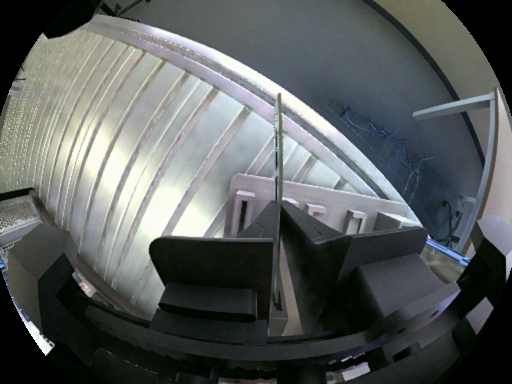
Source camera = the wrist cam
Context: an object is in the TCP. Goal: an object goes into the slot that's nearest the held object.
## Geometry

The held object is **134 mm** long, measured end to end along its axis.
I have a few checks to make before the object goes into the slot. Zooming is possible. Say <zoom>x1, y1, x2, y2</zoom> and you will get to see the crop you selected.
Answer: <zoom>170, 130, 380, 340</zoom>
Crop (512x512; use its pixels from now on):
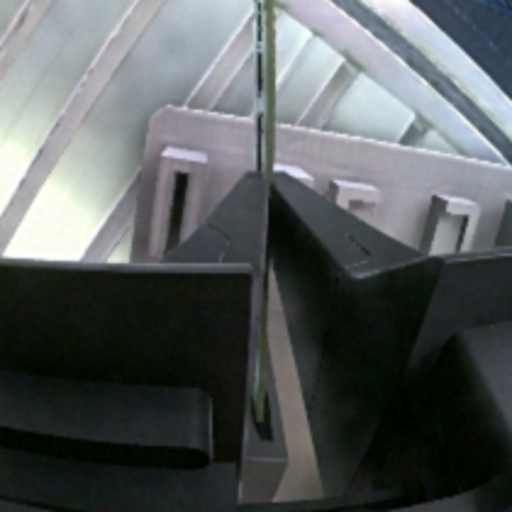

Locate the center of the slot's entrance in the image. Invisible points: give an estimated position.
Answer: (260, 405)

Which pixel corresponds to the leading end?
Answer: (256, 388)

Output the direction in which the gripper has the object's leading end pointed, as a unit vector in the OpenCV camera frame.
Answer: [0.02, 0.98, 0.22]

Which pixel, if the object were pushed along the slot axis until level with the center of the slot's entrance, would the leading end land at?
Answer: (251, 404)

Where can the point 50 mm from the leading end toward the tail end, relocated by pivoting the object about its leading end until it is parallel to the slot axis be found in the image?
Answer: (292, 247)

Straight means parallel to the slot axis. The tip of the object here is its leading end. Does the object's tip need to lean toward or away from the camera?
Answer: It needs to lean toward the camera.

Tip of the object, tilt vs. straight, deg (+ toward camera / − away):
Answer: -7°

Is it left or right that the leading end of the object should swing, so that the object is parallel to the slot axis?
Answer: Left

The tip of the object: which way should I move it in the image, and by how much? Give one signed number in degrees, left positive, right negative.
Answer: 9°

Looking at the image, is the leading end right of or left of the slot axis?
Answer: Left
